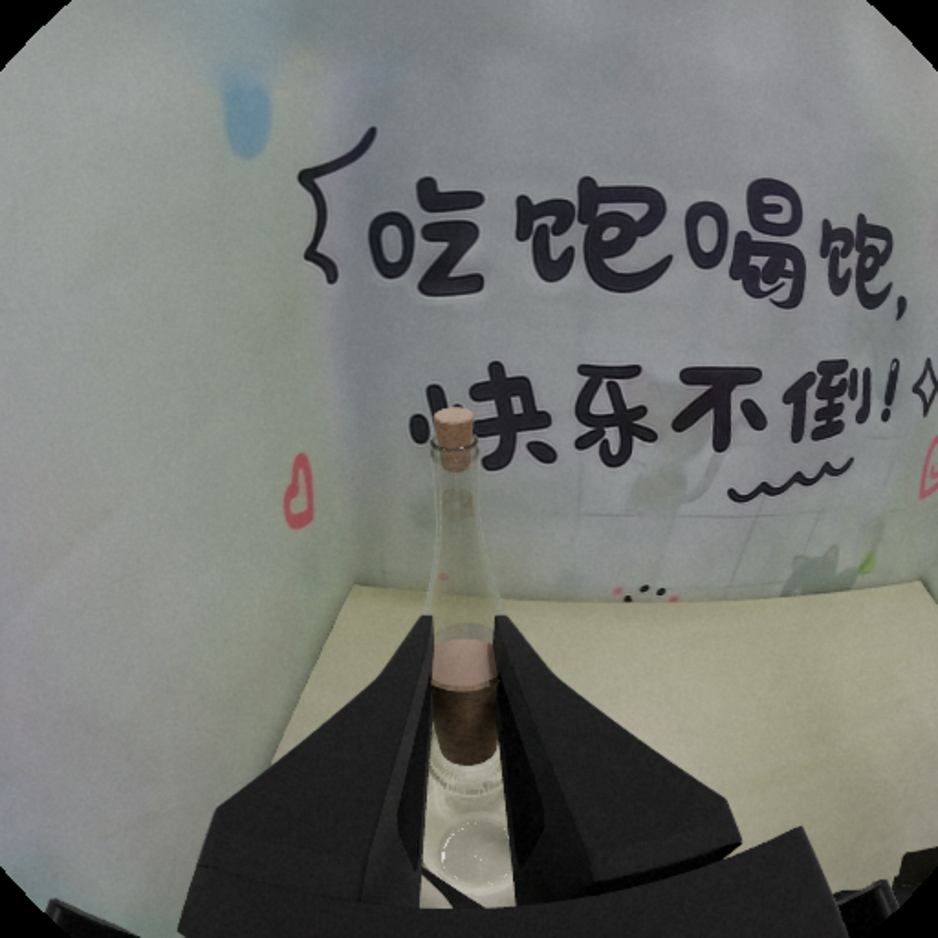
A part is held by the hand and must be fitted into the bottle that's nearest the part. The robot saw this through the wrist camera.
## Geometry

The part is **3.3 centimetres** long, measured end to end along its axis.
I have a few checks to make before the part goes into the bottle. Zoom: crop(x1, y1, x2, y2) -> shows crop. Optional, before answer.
crop(360, 620, 600, 860)
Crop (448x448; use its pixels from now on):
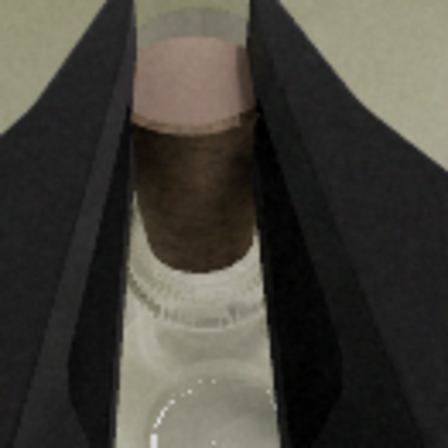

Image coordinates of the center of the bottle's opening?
(204, 225)

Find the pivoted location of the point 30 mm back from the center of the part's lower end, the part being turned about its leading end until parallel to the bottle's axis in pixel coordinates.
(193, 153)

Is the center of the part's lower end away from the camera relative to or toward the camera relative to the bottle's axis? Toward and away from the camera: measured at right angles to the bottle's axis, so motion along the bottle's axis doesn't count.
Toward

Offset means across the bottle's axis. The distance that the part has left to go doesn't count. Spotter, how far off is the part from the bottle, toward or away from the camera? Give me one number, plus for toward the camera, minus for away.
+4.9 mm

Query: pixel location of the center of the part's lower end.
(200, 238)

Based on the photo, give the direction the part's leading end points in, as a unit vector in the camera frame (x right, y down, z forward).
[0.03, 0.98, 0.18]

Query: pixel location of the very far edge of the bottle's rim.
(199, 170)

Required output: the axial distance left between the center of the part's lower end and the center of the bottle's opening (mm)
5.9 mm

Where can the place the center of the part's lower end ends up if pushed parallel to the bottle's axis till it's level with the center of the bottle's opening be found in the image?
(202, 251)

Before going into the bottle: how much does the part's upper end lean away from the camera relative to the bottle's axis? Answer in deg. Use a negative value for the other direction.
+20

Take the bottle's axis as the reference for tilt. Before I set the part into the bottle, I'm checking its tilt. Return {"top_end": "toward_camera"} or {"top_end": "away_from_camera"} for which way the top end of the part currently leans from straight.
{"top_end": "away_from_camera"}
